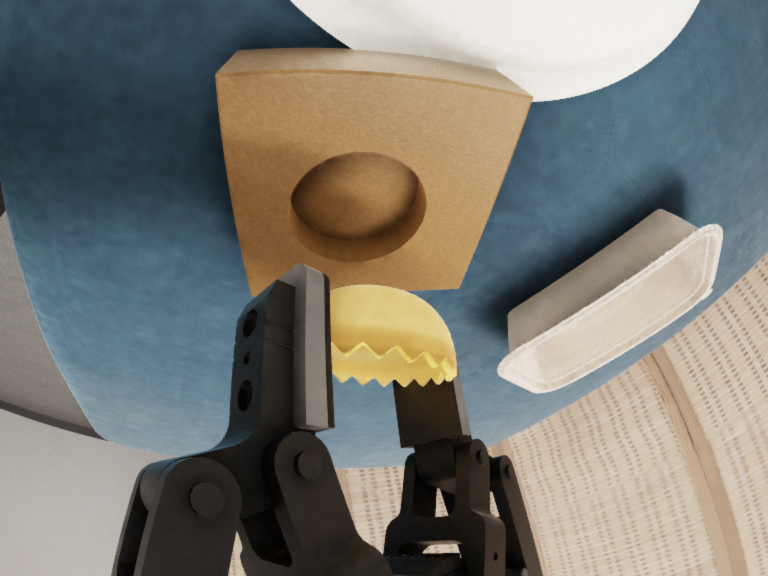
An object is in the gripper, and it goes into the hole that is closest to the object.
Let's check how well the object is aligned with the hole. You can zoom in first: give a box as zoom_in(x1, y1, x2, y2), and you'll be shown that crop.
zoom_in(230, 40, 610, 420)
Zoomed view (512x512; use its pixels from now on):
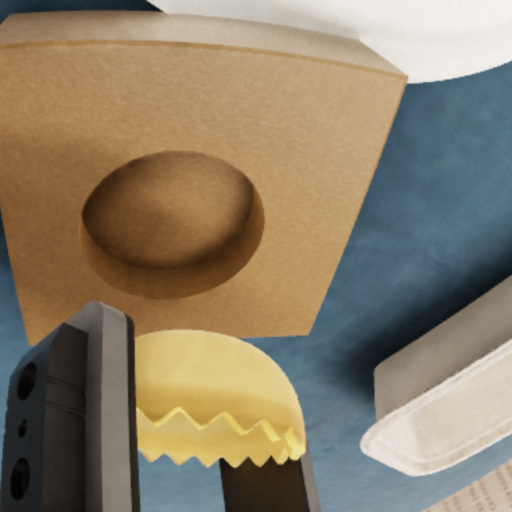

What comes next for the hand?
Tilt the object's rear end 13.7° right and 15.4° to the near side, pivoting on its leading end. Shift the object 3 mm to the near side. Then slide it straight in.

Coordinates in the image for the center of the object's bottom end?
(195, 351)

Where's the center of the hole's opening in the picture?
(172, 233)

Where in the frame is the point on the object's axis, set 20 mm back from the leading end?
(187, 444)

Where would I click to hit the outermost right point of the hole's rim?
(264, 219)

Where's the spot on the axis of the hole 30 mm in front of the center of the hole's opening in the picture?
(187, 318)

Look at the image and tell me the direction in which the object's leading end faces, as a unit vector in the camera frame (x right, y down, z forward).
[0.07, -0.91, 0.40]

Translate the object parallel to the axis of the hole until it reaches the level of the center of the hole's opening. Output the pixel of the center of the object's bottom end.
(176, 241)

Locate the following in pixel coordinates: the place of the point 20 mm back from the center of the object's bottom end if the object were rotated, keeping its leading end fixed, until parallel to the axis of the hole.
(209, 433)

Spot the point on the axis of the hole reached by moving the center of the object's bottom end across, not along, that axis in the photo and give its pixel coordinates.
(191, 343)
